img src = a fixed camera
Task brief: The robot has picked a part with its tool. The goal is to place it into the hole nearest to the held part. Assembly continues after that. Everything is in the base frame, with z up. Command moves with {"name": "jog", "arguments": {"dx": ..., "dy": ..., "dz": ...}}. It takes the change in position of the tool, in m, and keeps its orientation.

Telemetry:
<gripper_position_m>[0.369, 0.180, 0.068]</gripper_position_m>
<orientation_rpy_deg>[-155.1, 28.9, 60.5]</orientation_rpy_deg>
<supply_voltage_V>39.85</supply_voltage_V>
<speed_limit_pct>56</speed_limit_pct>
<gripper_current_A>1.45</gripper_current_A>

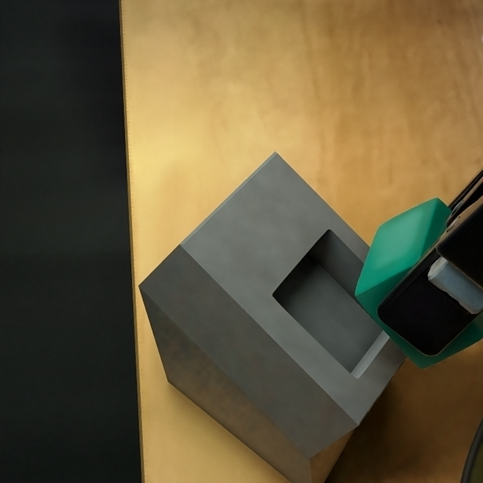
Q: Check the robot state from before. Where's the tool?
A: [0.369, 0.180, 0.068]

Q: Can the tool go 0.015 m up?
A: {"name": "jog", "arguments": {"dx": 0.000, "dy": 0.000, "dz": 0.015}}
